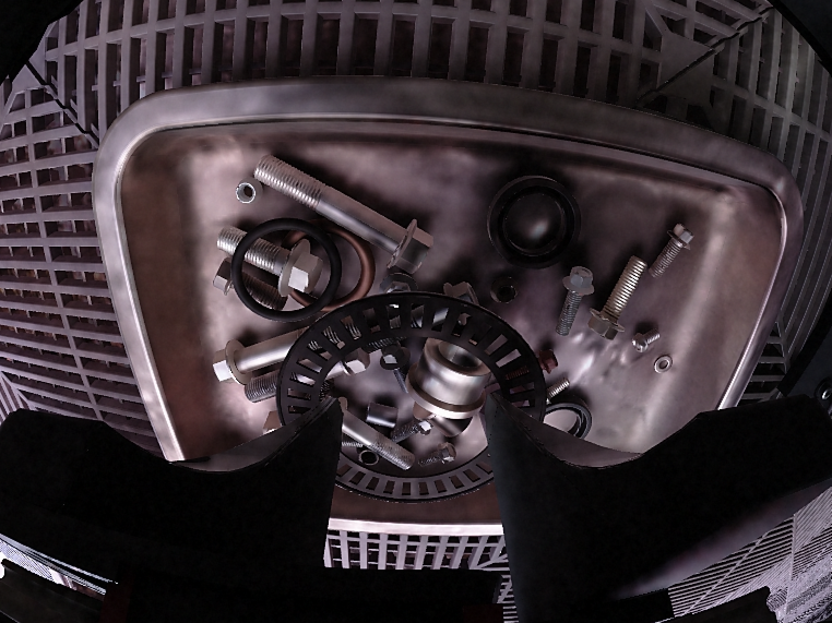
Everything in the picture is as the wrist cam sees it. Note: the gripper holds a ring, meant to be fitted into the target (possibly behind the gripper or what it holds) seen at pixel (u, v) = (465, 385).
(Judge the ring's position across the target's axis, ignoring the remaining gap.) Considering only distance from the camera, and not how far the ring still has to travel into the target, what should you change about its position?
Move it closer to the camera

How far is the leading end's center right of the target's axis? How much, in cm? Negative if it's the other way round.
-1.95

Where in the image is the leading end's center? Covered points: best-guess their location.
(410, 414)

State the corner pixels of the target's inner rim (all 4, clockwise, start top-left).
(107, 135), (798, 196), (659, 509), (200, 498)

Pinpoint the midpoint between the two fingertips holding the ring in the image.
(411, 392)

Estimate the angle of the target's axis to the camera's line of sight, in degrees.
38°

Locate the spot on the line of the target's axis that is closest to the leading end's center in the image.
(466, 393)

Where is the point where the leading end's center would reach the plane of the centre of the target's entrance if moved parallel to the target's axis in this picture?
(411, 407)

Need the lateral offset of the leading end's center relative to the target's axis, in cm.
2.11 cm
